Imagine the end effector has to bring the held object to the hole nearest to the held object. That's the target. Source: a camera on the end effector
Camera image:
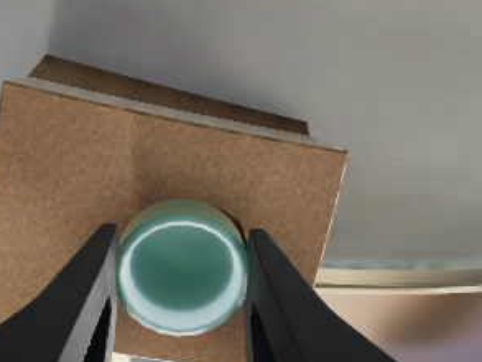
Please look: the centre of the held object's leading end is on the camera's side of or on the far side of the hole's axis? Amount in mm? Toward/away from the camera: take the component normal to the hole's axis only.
Camera's side, 5.2 mm
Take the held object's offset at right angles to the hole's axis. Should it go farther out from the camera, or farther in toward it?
Farther out from the camera, 5.2 mm.
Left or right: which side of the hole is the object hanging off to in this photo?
left
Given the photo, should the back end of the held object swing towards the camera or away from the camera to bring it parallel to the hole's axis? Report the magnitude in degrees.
Away, 1°
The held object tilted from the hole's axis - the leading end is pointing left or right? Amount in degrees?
Right, 5°
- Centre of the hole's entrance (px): x=192, y=262
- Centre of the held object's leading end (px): x=181, y=258
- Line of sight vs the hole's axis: 22°
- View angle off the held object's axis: 21°
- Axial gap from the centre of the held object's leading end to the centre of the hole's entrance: 8.7 mm
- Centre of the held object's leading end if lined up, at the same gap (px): x=196, y=275
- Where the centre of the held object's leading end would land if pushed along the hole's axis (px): x=177, y=245
